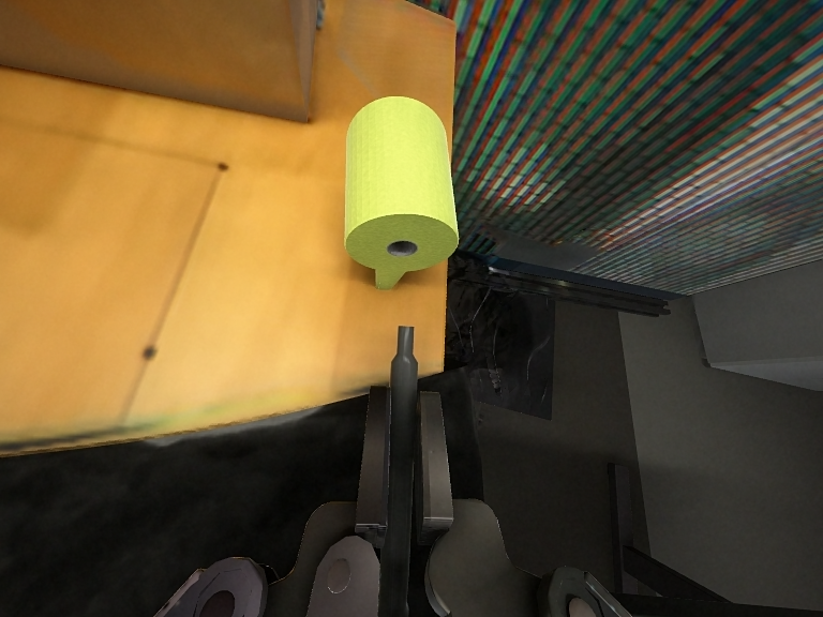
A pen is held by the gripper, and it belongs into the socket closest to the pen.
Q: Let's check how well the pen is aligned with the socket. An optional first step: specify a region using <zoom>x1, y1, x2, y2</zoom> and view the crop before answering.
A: <zoom>280, 180, 520, 420</zoom>
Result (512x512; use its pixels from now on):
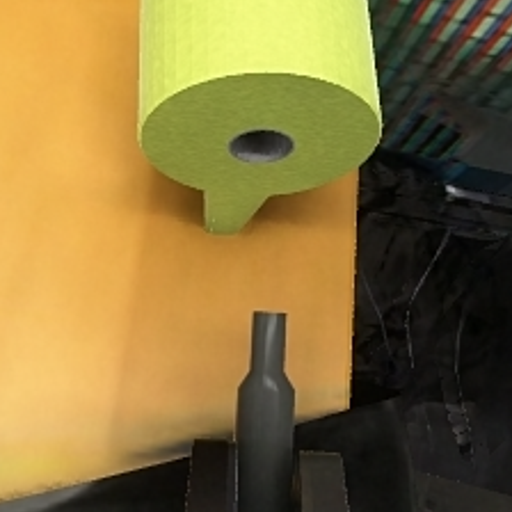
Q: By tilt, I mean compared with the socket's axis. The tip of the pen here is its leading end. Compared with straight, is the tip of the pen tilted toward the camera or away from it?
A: The tip is tilted 11° toward the camera.
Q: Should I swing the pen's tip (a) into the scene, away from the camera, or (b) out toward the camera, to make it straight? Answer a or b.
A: a
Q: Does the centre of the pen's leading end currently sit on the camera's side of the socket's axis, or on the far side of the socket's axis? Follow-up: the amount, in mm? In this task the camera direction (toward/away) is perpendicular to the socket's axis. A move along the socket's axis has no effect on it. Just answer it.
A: far side, 3 mm
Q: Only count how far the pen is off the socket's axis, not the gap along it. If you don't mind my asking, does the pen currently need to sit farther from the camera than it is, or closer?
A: closer
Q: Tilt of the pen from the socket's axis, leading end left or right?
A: right
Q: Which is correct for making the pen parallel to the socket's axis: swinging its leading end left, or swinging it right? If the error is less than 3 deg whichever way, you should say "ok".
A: left
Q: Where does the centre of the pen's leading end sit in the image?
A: (269, 312)
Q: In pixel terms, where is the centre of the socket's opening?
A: (261, 147)
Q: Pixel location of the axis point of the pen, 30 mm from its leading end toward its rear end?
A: (260, 491)
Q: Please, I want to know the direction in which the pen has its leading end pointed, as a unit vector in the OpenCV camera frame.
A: [0.05, -0.99, 0.09]
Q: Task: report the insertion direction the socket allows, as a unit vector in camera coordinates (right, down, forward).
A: [-0.06, -0.96, 0.28]
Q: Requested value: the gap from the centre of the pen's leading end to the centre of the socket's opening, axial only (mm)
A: 30 mm
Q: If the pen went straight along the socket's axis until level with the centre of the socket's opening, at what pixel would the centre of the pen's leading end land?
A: (261, 153)
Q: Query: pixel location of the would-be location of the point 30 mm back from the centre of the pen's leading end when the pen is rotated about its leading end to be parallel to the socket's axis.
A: (279, 498)
